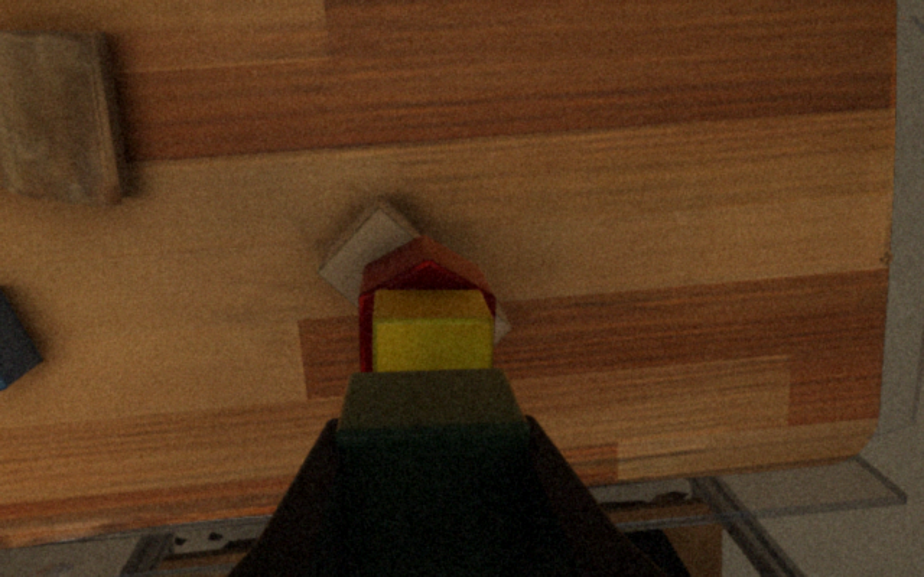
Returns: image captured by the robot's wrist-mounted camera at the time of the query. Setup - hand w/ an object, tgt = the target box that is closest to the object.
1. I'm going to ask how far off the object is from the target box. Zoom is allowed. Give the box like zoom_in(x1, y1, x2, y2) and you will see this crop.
zoom_in(260, 237, 600, 577)
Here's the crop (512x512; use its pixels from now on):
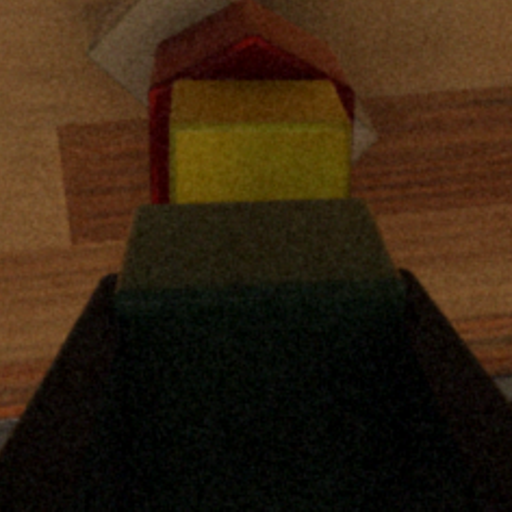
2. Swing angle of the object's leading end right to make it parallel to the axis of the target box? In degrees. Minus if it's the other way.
0
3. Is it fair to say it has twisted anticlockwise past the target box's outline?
Yes
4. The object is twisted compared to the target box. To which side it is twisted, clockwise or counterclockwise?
Counterclockwise
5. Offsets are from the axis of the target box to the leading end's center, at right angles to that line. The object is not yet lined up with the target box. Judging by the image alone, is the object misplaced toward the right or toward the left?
Toward the left
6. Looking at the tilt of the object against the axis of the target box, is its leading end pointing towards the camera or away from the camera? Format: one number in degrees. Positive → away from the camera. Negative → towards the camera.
3
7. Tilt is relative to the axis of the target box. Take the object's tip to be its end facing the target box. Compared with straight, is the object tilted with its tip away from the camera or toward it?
It's tilted with its tip away from the camera.
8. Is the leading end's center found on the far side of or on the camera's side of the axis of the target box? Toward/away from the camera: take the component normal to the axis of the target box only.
camera's side
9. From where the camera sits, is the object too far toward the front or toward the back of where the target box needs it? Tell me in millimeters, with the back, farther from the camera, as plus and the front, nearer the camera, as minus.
-2.1 mm
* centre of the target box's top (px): [261, 213]
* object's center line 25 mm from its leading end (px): [261, 399]
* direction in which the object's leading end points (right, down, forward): [-0.07, -0.19, 0.98]
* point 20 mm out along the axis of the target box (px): [269, 263]
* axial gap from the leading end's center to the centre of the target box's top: 0.0383 m
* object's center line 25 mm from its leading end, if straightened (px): [264, 410]
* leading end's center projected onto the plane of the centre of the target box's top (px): [242, 203]
